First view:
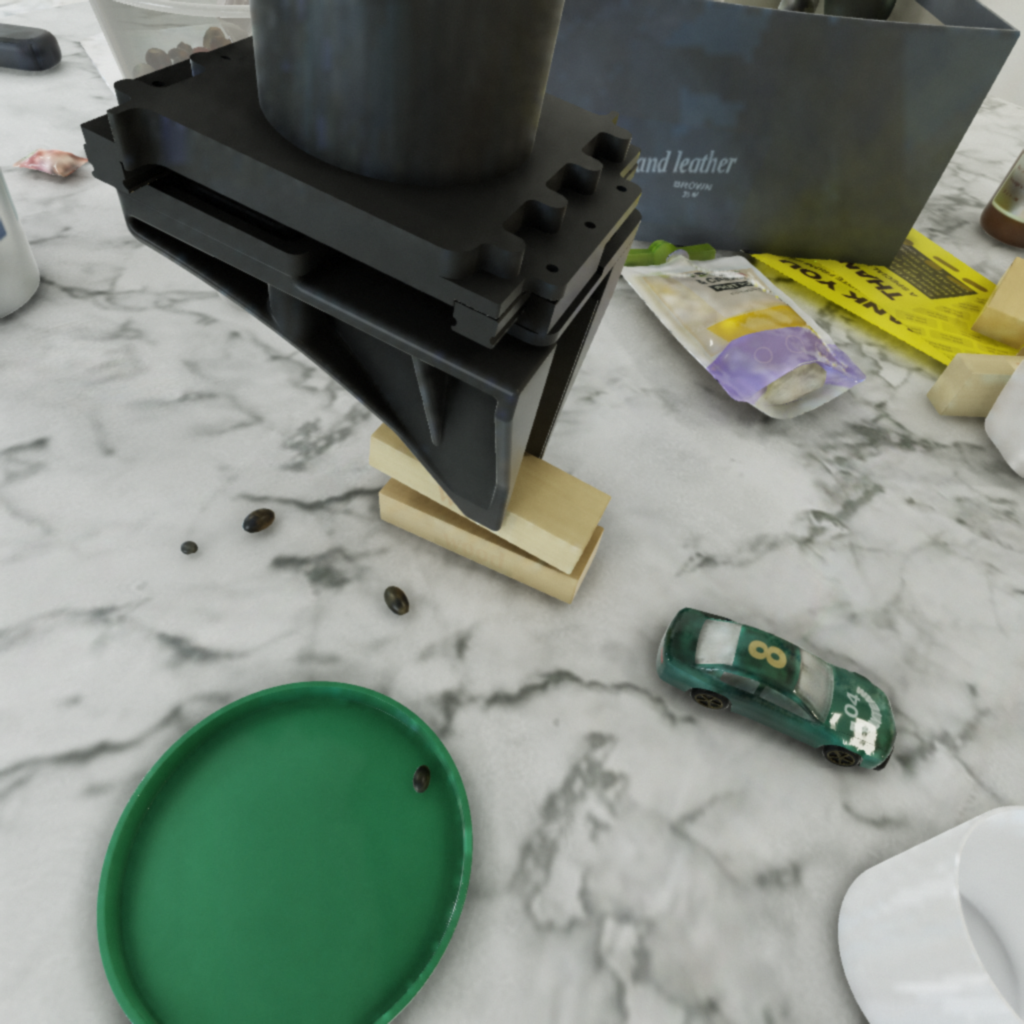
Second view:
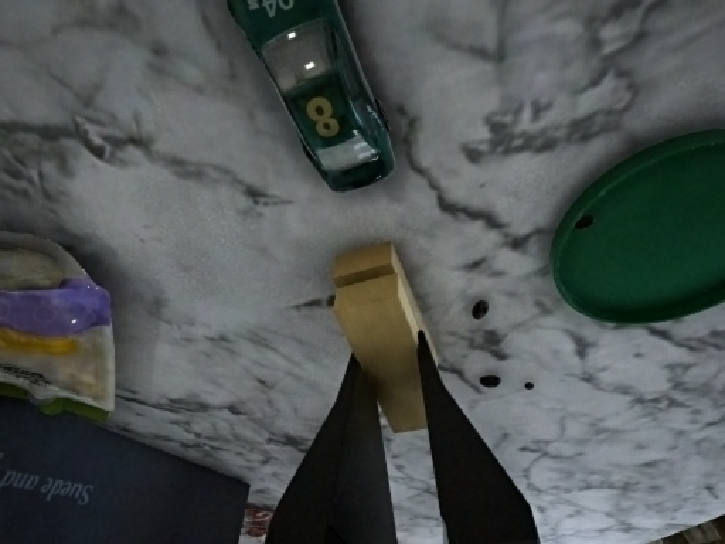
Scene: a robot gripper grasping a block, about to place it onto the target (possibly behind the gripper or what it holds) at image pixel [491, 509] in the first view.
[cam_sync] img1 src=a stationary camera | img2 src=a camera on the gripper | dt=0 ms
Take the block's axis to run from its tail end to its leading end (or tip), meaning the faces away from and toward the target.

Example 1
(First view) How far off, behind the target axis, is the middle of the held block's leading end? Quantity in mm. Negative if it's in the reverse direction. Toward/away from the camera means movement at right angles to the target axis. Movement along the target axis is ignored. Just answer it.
-0.2

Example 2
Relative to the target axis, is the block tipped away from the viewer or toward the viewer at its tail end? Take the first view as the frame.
toward

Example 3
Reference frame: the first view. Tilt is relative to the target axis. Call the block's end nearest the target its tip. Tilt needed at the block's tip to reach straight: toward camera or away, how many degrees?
Toward, 4°

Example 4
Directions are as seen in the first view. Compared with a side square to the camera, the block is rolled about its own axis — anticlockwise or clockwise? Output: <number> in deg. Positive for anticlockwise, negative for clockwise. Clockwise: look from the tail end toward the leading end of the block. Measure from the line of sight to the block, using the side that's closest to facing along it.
-14

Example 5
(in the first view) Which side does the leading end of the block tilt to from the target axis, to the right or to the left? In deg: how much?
left, 7°

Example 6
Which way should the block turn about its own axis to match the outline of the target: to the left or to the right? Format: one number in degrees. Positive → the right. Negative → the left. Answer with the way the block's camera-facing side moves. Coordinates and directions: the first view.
0

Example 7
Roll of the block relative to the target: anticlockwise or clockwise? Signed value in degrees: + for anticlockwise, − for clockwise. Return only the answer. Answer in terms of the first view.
0

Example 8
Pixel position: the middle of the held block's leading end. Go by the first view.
[484, 493]

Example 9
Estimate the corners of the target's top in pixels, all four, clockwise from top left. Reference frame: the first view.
[415, 446], [606, 527], [578, 582], [376, 492]

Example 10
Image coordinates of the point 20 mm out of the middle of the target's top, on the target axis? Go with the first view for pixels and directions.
[495, 469]

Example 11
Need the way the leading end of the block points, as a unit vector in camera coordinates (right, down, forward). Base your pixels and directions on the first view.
[-0.21, 0.56, 0.80]

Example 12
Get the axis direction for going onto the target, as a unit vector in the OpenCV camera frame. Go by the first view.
[-0.10, 0.64, 0.76]

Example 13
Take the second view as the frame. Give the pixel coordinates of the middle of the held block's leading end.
[395, 348]

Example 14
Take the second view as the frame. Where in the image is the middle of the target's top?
[390, 330]

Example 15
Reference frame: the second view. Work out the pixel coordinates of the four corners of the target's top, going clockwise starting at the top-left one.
[330, 278], [392, 261], [439, 373], [389, 382]

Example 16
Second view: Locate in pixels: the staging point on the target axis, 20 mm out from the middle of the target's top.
[391, 368]

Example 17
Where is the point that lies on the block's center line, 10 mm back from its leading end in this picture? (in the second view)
[395, 365]

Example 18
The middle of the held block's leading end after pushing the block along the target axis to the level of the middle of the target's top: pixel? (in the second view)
[395, 333]

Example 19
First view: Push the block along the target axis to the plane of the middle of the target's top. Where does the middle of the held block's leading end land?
[483, 509]

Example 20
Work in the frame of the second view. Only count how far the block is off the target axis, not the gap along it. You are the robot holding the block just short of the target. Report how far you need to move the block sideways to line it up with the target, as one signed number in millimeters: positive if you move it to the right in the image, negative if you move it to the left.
-1.9 mm

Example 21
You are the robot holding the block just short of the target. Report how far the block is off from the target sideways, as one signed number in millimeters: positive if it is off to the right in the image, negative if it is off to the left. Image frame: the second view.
+1.9 mm
